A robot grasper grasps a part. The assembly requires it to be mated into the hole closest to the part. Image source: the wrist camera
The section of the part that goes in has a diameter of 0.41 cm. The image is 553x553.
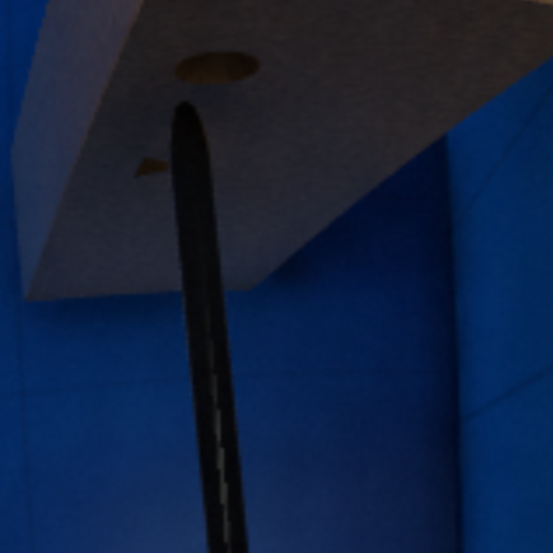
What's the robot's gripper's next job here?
Move the part 3 mm right and 4 mm closer to the camera. Then slide it straight in.
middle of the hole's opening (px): (217, 68)
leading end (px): (184, 103)
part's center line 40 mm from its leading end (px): (220, 467)
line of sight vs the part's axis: 68.4°
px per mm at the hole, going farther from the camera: 3.9
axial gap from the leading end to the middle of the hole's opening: 2 mm
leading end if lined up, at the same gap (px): (218, 85)
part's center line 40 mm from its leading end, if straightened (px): (218, 466)
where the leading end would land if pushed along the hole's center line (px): (182, 86)
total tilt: 1.6°
